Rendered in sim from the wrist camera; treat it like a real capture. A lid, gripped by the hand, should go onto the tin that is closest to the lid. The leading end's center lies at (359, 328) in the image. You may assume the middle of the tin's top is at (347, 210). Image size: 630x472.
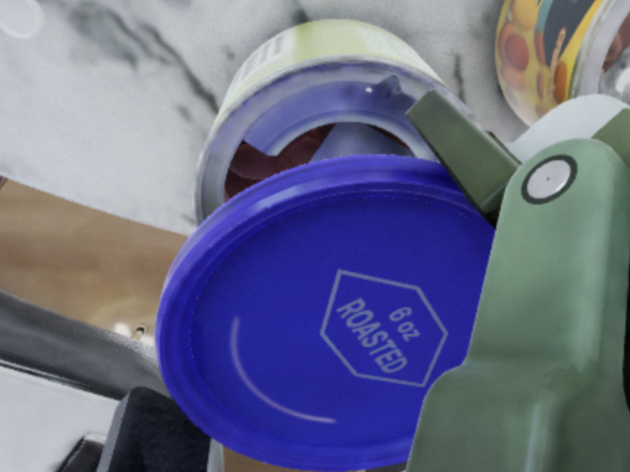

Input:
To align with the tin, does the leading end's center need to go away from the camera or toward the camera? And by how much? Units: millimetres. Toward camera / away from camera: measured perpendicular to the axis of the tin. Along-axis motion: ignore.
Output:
Toward, 8.8 mm
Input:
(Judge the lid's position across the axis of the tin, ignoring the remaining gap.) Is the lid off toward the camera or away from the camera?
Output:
away from the camera
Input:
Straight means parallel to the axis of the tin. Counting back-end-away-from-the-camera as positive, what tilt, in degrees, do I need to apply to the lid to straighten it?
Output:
-1.9 degrees
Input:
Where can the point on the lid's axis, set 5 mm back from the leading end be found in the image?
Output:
(362, 345)
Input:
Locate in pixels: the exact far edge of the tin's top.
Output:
(368, 322)
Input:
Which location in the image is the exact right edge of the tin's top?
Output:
(496, 180)
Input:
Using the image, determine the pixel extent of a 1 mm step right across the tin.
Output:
3.5
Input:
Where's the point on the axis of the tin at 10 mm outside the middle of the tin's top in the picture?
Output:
(351, 228)
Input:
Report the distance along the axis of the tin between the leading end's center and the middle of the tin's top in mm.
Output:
38.0 mm
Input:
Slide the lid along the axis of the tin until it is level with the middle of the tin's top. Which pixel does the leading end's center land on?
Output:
(342, 238)
